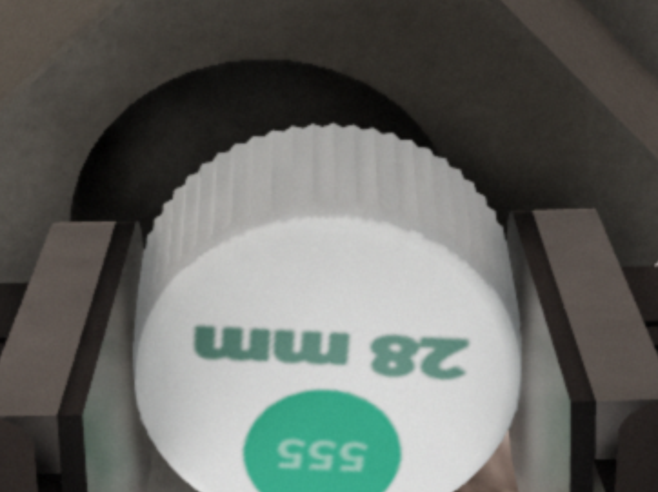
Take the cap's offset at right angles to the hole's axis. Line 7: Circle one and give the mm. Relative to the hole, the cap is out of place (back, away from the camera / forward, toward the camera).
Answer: Back, away from the camera, 2.8 mm
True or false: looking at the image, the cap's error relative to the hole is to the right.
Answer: True
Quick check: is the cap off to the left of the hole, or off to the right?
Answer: It's off to the right.
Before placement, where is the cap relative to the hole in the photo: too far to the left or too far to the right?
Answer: It's too far to the right.
